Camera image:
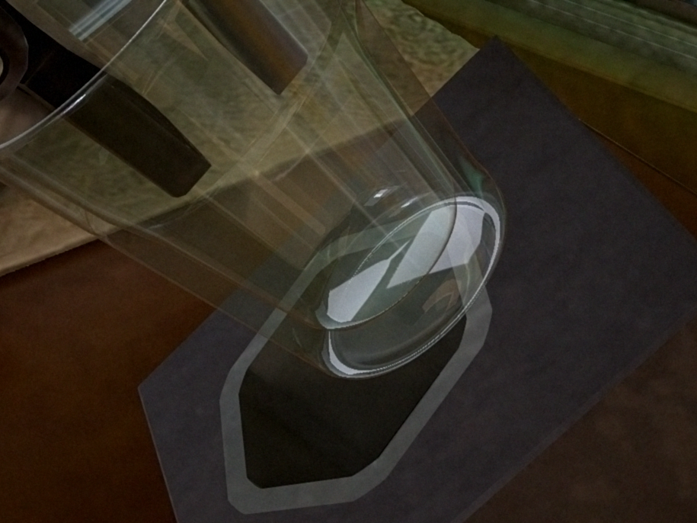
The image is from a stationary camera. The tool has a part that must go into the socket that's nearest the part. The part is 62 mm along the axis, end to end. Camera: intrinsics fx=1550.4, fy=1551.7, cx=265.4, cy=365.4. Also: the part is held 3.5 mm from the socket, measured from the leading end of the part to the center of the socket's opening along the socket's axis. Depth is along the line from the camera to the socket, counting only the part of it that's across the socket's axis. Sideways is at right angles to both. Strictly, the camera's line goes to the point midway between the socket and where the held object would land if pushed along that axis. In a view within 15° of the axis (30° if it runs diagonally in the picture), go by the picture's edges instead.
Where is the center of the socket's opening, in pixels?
(345, 358)
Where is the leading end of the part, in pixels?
(412, 281)
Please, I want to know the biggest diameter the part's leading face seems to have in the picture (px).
250
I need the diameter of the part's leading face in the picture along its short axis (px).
125
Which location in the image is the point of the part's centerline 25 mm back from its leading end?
(295, 173)
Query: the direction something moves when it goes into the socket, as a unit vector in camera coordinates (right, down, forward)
[0.68, 0.52, 0.52]
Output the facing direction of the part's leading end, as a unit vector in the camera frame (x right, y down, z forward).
[0.68, 0.56, 0.47]
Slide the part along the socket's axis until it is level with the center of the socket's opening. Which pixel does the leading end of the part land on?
(427, 295)
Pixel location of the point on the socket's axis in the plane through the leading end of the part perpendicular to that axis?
(329, 346)
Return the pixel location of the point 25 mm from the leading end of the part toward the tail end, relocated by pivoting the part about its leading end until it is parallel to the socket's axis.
(296, 181)
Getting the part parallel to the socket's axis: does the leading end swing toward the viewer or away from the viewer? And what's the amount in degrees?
3.6° away
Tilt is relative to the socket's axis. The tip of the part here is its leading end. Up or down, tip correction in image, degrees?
Up 1.8°
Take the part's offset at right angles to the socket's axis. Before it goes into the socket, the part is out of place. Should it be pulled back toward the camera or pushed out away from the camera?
Pushed out
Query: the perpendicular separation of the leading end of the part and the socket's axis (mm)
16.0
